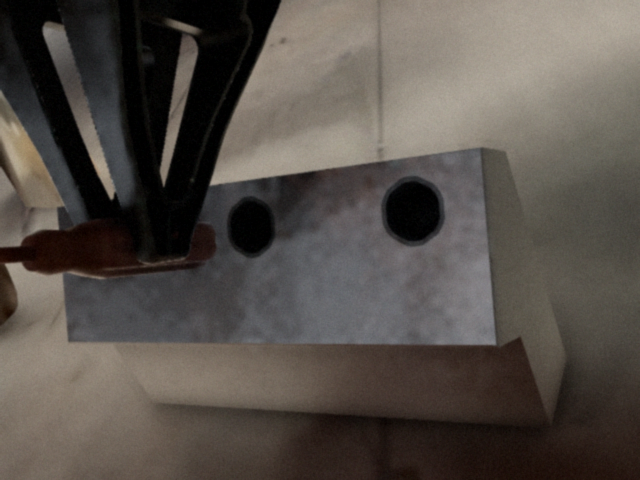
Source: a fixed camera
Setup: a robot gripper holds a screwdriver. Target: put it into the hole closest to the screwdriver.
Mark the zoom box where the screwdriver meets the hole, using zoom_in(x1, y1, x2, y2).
zoom_in(30, 30, 330, 330)
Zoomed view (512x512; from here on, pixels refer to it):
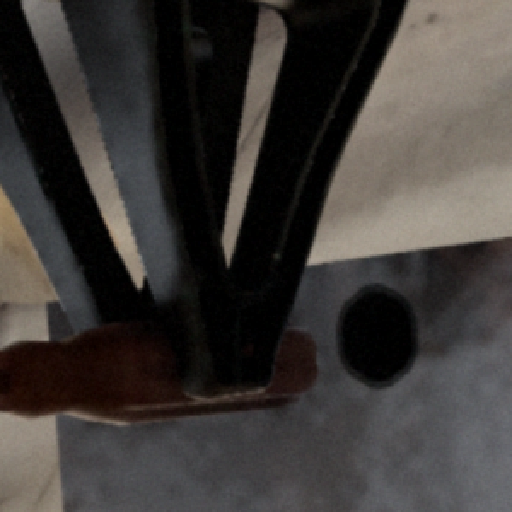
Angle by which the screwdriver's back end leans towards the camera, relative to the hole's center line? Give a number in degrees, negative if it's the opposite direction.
1
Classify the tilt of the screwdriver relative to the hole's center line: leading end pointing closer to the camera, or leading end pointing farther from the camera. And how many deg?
1° farther
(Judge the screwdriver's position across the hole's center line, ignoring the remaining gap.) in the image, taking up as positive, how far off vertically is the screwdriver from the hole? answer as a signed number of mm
-3.3 mm
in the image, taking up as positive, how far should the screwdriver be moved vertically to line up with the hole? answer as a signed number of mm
+3.3 mm
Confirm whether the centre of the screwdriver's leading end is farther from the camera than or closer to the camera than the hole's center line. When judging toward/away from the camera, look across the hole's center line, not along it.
Farther
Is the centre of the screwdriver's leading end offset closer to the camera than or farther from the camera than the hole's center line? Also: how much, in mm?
6.3 mm farther
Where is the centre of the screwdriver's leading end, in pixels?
(292, 361)
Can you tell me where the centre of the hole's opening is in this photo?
(376, 336)
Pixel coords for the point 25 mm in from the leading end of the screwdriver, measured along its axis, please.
(179, 369)
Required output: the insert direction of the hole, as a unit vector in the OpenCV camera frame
[0.53, -0.04, 0.85]
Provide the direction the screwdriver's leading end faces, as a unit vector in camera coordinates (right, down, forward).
[0.51, -0.04, 0.86]
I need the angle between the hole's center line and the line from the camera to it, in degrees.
37
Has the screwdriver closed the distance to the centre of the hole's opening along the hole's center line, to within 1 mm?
No
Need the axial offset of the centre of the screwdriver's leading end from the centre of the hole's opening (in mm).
14.2
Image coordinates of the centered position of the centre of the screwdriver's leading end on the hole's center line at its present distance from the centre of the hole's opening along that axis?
(322, 339)
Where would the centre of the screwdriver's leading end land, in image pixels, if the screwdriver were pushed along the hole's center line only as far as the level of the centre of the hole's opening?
(348, 357)
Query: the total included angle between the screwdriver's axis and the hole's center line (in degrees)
1
